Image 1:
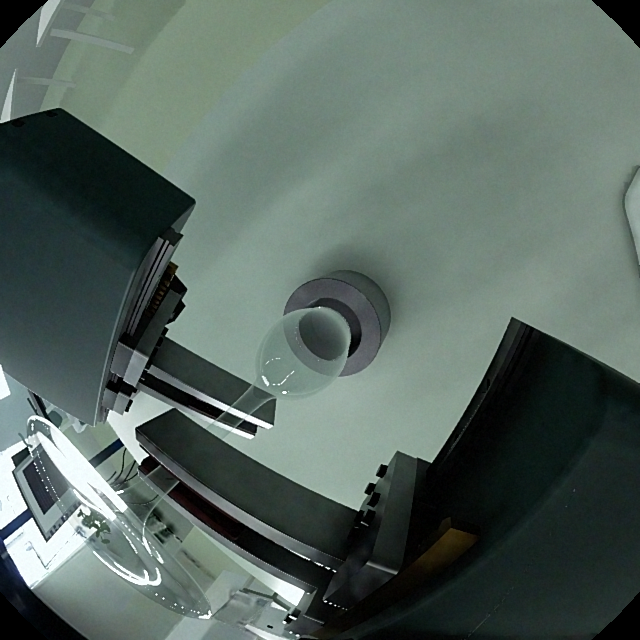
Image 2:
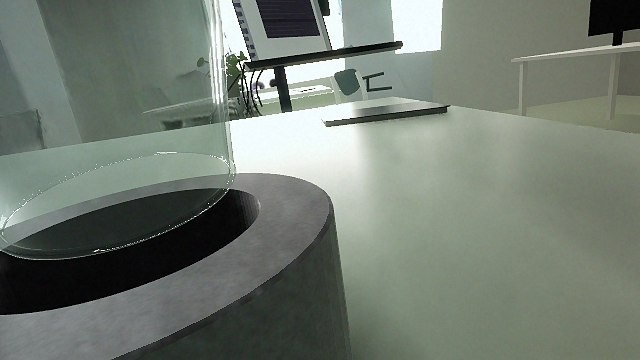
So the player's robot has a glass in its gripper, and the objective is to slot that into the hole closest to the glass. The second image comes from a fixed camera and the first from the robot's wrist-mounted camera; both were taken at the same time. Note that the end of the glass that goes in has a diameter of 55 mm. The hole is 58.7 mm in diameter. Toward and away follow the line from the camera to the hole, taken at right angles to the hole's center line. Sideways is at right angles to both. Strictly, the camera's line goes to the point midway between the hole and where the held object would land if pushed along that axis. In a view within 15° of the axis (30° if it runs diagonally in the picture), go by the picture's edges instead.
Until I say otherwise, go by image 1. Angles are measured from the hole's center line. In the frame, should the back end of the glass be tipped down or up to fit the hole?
down
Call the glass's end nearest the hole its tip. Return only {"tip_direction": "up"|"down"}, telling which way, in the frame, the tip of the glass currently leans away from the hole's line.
{"tip_direction": "down"}
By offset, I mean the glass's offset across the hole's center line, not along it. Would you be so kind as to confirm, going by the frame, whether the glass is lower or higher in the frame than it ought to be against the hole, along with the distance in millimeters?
Lower, 1.9 mm
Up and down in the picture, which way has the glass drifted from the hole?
Down
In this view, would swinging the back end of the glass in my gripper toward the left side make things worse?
No
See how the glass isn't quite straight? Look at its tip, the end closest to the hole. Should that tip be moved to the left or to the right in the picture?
Right
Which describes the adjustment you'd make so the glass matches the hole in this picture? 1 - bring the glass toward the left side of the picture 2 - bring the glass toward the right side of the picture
2
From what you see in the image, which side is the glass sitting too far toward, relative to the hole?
The left
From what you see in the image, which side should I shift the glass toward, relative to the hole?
The right
